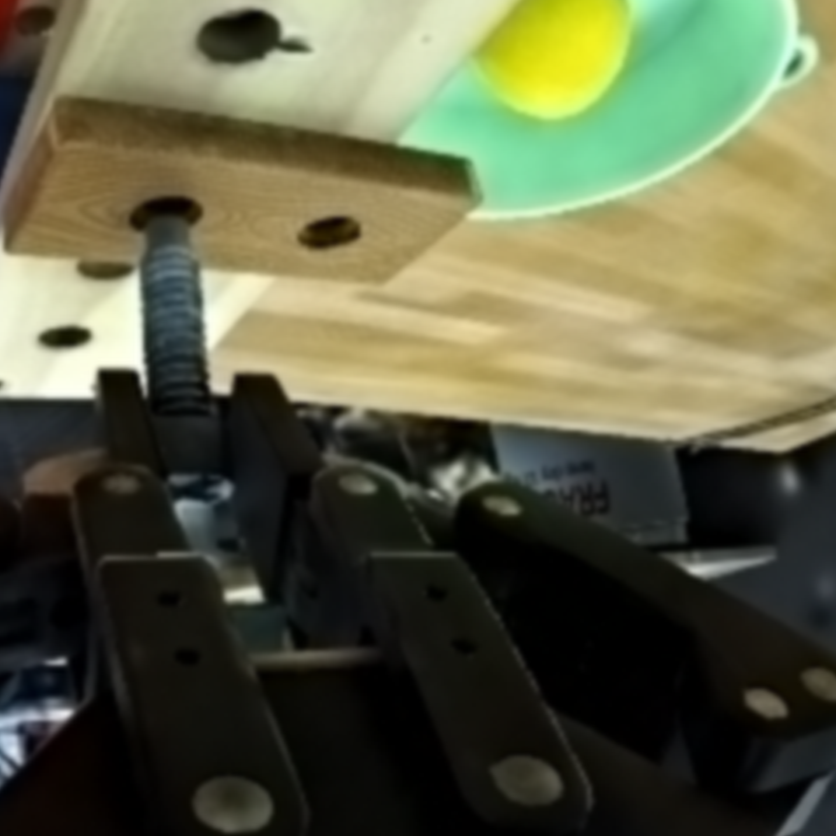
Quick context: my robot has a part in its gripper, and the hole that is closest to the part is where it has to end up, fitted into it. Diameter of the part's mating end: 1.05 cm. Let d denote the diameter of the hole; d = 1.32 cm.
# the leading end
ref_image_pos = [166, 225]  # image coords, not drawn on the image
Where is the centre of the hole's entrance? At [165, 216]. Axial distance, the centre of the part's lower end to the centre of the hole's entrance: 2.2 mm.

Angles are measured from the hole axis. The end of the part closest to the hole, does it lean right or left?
It leans right.
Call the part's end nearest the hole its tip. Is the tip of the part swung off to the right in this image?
Yes.
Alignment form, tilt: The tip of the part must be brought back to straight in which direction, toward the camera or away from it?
The tip must be brought back 5° toward the camera.
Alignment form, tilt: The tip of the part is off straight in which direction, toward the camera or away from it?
The tip is off straight by 5° away from the camera.
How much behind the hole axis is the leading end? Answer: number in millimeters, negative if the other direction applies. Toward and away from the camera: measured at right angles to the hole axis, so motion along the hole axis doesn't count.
-0.1
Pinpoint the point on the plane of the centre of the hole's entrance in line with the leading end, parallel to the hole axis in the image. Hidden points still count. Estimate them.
[165, 215]
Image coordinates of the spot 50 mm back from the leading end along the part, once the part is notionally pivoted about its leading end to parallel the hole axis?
[200, 485]
